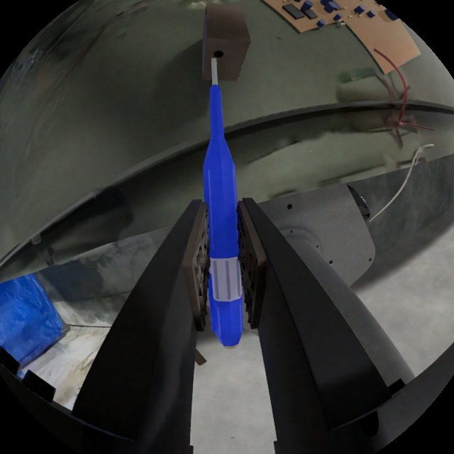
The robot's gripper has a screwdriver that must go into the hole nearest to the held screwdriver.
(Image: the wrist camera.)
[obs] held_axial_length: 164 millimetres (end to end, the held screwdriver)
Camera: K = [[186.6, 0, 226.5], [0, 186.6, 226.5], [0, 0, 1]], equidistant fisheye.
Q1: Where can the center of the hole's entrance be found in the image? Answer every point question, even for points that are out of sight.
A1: (218,54)

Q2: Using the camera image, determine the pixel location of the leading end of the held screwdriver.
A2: (213,58)

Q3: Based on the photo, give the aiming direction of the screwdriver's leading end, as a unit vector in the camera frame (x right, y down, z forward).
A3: [-0.06, -1.00, -0.01]

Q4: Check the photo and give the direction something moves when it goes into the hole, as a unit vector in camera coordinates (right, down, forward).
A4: [-0.07, -1.00, -0.02]

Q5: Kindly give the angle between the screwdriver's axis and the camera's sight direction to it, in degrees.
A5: 38.8

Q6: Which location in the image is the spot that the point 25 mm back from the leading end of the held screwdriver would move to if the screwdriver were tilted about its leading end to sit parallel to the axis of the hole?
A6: (215,84)

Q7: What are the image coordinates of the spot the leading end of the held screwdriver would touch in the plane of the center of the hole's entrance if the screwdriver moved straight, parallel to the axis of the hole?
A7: (213,52)

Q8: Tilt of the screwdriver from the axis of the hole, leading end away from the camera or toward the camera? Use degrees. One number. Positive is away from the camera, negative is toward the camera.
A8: 0.5

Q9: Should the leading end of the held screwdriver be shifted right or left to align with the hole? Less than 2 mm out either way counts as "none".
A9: right

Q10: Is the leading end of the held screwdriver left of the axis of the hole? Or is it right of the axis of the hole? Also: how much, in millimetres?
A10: 3.0 mm left

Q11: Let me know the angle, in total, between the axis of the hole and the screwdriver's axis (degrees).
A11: 0.6
